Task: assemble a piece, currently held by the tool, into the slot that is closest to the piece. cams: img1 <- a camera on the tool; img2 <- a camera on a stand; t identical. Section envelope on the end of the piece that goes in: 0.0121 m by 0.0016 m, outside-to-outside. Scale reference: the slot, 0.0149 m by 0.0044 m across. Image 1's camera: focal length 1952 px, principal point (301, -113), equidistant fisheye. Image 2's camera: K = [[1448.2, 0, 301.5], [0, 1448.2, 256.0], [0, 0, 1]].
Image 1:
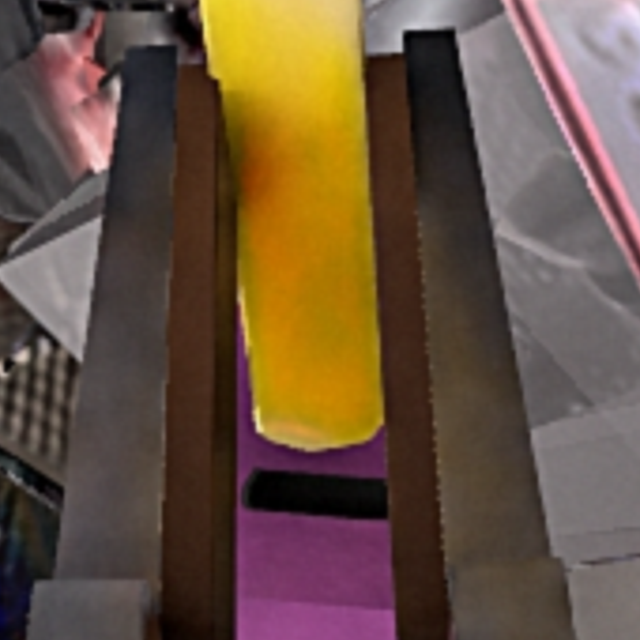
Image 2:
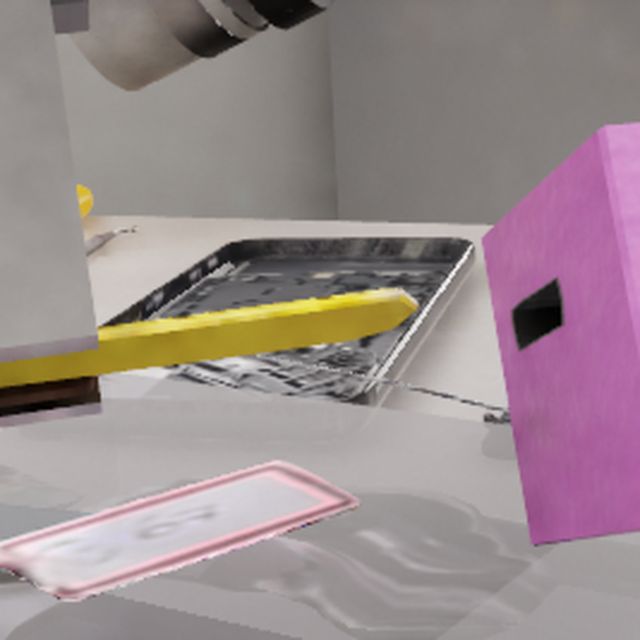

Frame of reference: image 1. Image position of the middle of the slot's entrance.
(327, 495)

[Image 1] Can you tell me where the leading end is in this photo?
(324, 447)

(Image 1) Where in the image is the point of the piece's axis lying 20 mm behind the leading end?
(309, 311)

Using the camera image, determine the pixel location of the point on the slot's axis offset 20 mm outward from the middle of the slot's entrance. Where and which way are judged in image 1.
(310, 376)

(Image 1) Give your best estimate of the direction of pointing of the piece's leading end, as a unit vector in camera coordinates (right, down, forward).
[0.07, 0.76, 0.64]

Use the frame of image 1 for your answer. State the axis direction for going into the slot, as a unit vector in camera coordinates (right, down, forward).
[0.08, 0.76, 0.65]

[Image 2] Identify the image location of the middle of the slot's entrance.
(536, 315)

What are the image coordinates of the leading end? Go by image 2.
(415, 308)

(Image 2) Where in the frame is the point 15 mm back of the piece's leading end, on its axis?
(268, 326)

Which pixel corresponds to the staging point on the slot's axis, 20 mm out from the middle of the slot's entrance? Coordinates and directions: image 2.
(342, 335)

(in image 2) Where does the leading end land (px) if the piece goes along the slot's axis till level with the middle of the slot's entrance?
(530, 296)

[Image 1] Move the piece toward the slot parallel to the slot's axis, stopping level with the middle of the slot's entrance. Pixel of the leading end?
(334, 516)

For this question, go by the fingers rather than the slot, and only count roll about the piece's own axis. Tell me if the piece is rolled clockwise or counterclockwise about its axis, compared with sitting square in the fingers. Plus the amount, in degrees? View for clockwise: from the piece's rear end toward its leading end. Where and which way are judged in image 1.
Clockwise, 1.7°

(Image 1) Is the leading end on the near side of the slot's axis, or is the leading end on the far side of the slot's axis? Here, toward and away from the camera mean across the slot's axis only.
Near side

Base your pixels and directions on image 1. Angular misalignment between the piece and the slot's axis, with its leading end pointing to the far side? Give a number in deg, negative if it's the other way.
-0.7

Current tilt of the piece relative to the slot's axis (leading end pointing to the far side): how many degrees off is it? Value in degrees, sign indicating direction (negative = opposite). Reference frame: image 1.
-0.7

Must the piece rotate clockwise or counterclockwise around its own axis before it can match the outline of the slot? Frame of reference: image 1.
Clockwise

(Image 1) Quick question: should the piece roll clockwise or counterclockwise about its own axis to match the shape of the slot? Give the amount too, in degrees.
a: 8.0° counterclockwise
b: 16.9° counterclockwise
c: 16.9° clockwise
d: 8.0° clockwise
d

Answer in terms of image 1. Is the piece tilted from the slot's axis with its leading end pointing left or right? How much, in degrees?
Left, 0.7°
